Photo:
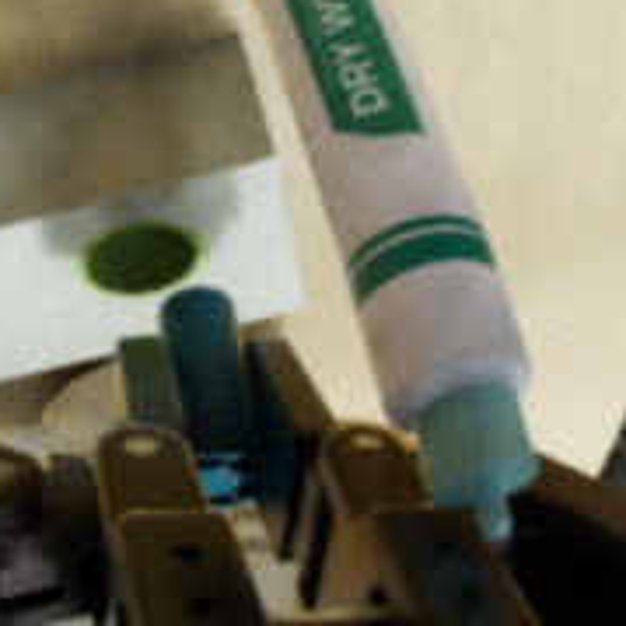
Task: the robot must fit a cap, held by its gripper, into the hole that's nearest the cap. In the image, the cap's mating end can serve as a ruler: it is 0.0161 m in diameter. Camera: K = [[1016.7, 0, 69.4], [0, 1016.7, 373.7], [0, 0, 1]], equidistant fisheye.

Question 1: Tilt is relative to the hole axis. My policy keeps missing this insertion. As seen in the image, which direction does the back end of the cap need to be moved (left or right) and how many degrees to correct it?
Right, 5 degrees

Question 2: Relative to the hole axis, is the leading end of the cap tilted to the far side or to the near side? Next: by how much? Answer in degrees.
7° to the far side

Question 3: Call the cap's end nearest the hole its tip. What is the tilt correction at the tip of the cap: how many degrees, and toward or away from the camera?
7° toward the camera

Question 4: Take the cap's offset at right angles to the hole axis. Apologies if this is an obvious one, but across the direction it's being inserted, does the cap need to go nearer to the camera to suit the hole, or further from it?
nearer

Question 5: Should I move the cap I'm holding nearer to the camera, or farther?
I should move it nearer.

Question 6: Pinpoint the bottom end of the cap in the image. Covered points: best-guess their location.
(197, 310)

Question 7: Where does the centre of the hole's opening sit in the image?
(141, 261)

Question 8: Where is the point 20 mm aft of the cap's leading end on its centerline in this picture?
(204, 403)

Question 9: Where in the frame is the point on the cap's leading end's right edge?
(235, 306)

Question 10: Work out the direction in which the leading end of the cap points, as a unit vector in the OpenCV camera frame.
[0.01, -0.81, 0.58]

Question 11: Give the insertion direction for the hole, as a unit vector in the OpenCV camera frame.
[-0.09, -0.87, 0.49]

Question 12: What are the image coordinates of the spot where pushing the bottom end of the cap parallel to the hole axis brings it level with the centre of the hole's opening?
(187, 259)

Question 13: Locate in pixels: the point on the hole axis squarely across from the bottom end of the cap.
(149, 312)

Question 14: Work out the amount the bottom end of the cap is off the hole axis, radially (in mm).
8.6
